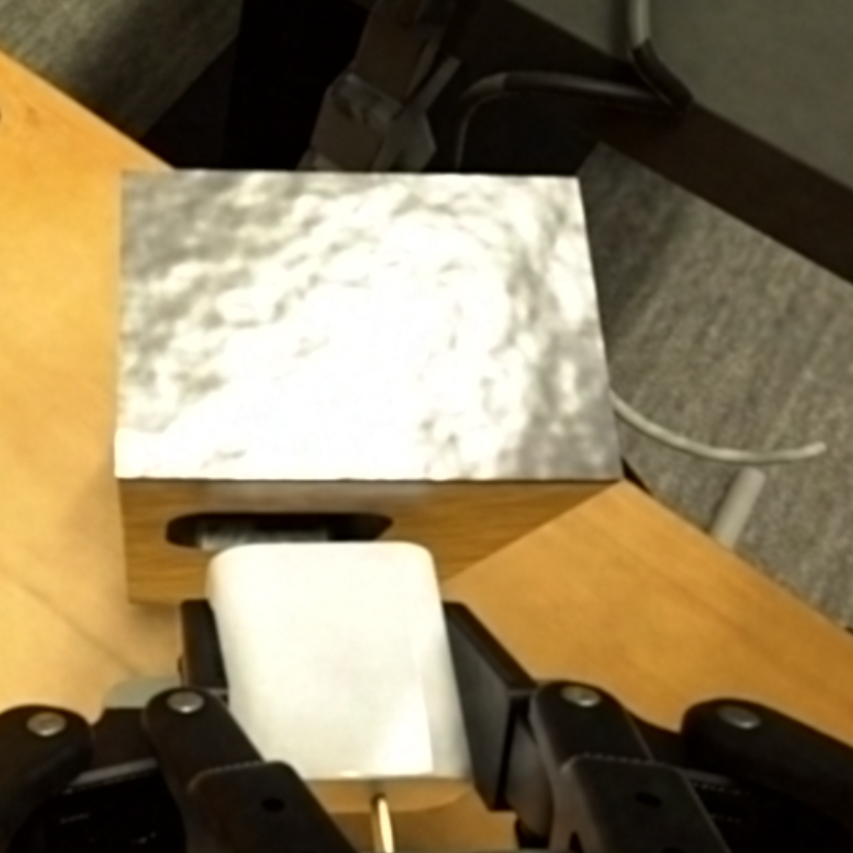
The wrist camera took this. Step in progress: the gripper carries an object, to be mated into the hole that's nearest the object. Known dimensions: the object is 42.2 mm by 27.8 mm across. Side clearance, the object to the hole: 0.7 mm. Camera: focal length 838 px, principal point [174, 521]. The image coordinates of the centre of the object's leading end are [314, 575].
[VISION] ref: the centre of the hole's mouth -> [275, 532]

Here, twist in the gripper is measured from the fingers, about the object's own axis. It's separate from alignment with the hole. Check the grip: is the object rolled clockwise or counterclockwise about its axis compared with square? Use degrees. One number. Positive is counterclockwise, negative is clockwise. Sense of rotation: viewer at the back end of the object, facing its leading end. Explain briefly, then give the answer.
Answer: Across its leading end, its midline runs from [206, 577] to [422, 574]
Square in the fingers, that would run from [206, 576] to [422, 575]
So it's rolled about 1° counterclockwise
So: 1
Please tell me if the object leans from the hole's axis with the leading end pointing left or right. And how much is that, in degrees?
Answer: 3° left
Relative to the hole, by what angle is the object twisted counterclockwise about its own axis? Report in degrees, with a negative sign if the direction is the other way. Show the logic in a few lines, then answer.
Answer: Across its leading end, its midline runs from [206, 577] to [422, 574]
Matched to the hole, that would run from [206, 576] to [422, 575]
So it's rolled about 2° counterclockwise
So: 2
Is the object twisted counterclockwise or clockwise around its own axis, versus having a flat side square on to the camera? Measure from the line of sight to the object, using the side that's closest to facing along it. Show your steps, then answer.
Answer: Across its leading end, its midline runs from [206, 577] to [422, 574]
Square to the camera, that would run from [207, 586] to [426, 564]
So it's rolled about 11° clockwise
So: Clockwise
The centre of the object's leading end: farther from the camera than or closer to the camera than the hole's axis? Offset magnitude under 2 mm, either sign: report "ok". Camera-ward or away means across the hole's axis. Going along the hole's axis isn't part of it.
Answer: ok
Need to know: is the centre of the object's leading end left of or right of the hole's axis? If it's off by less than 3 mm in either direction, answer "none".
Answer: Right
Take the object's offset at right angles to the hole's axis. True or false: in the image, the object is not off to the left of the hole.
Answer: True
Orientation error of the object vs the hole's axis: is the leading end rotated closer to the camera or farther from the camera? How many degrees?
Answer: 14° farther
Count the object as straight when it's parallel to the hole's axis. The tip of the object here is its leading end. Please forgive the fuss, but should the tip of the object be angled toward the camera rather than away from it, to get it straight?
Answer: Yes
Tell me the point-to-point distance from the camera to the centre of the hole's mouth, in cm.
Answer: 16.8 cm
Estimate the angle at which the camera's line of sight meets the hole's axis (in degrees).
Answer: 75
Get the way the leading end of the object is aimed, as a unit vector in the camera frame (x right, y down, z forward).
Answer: [-0.02, -0.87, 0.49]
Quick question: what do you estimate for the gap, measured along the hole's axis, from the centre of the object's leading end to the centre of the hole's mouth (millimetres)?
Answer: 9.1
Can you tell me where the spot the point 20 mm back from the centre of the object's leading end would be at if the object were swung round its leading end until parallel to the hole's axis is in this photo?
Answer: [320, 680]
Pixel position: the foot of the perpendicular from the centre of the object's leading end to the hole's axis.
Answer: [277, 577]
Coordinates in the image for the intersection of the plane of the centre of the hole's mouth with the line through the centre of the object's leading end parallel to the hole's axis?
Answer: [312, 530]
